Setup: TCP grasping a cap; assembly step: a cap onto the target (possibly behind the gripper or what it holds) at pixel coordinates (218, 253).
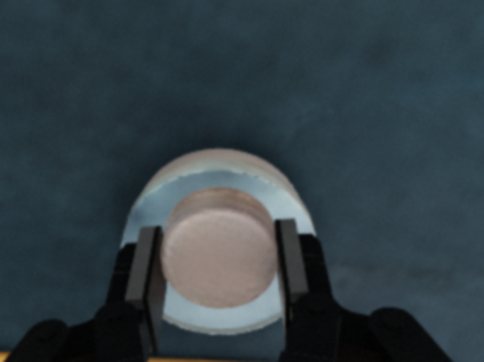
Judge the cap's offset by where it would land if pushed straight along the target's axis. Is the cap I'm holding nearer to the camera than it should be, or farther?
It's nearer than it should be.
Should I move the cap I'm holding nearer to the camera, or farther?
I should move it farther.
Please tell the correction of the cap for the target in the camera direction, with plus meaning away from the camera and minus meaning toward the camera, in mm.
+23.3 mm
